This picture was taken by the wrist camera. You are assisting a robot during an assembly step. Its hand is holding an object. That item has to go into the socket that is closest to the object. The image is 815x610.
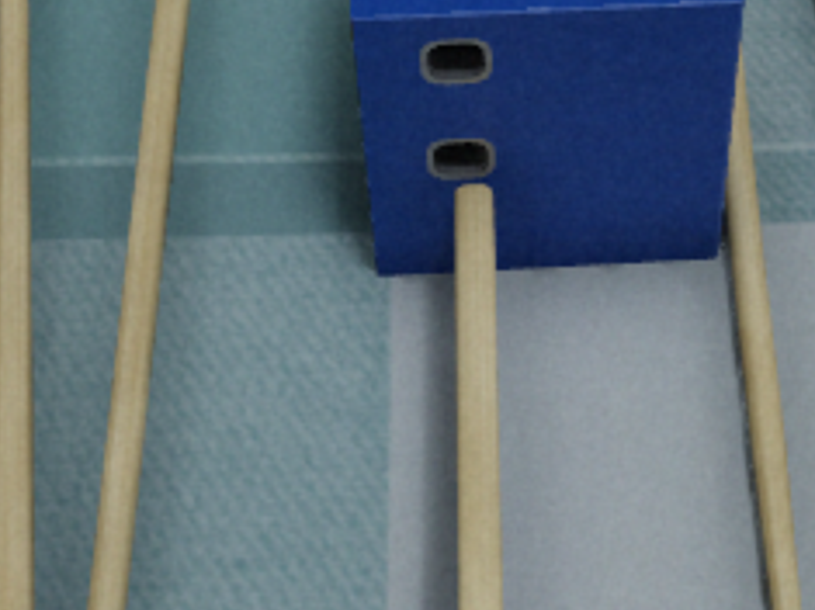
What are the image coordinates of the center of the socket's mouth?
(460, 159)
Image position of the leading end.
(473, 195)
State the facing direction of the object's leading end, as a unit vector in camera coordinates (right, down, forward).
[-0.06, -0.64, 0.77]
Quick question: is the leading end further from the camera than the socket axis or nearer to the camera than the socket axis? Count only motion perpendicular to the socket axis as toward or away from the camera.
further
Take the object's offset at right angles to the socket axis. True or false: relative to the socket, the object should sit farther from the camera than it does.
False
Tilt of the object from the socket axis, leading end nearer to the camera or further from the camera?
further
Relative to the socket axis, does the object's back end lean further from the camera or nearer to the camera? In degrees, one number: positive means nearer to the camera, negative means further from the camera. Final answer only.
7
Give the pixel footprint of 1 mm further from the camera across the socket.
4.5
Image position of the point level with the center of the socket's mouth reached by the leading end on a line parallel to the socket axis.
(473, 181)
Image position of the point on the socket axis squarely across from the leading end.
(461, 173)
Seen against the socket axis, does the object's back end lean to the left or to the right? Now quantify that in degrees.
left, 1 deg
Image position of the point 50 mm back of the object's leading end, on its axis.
(479, 521)
